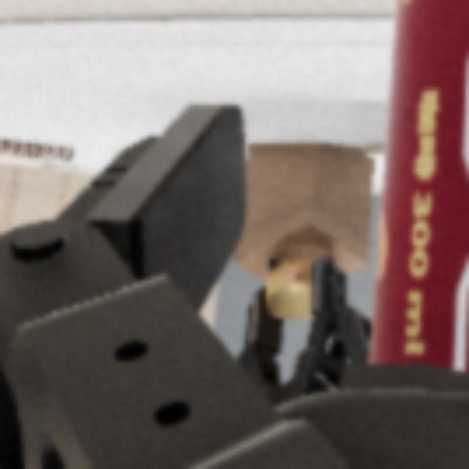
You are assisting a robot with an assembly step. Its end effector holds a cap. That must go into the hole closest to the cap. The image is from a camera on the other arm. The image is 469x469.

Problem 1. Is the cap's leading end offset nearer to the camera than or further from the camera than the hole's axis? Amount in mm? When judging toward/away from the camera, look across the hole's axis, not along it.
Hard to tell from this view: probably between 4.0 mm nearer and 12.0 mm further. A closer look or another angle would help.
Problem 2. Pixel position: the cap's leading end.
(300, 276)
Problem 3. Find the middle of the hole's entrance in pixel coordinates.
(301, 263)
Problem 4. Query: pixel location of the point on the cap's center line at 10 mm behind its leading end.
(300, 290)
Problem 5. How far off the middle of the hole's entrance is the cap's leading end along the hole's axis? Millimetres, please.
Can't tell exactly at this size: probably 0 to 21 mm. A closer look would settle it.
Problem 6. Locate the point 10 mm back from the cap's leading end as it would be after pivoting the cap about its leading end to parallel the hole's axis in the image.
(299, 290)
